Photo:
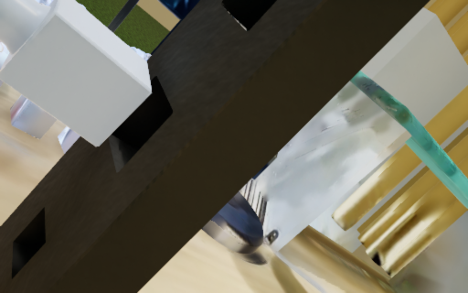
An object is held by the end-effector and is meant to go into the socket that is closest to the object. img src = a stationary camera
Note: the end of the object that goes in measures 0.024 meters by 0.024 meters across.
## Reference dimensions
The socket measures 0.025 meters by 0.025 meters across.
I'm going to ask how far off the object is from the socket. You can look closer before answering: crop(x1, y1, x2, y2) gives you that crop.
crop(0, 0, 280, 280)
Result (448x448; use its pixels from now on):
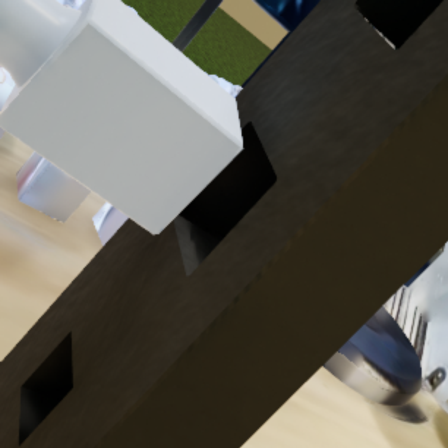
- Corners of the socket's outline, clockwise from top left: (250, 119), (278, 179), (186, 278), (170, 208)
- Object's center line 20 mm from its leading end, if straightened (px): (110, 106)
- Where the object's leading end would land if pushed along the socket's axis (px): (219, 179)
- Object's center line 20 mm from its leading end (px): (112, 98)
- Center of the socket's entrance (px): (220, 195)
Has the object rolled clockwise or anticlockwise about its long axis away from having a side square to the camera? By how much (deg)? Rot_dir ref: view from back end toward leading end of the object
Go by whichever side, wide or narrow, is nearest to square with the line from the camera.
18 degrees clockwise
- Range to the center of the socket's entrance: 15.6 cm
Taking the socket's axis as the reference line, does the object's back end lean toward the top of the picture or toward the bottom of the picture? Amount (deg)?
4 degrees up
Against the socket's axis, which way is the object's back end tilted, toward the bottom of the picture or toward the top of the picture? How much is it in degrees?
4 degrees up
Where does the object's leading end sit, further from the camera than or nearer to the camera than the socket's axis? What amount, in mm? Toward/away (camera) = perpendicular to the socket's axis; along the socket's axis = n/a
4.3 mm further
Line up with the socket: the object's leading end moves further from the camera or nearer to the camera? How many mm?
4.3 mm nearer
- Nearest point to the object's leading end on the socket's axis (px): (199, 181)
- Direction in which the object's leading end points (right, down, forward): [0.67, 0.56, 0.48]
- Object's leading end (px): (199, 165)
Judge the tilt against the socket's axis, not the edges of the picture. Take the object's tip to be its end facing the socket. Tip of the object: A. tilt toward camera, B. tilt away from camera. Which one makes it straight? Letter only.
B
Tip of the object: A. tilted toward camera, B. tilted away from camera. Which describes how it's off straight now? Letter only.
A
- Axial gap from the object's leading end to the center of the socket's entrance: 5.0 mm
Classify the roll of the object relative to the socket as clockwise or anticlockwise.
Clockwise
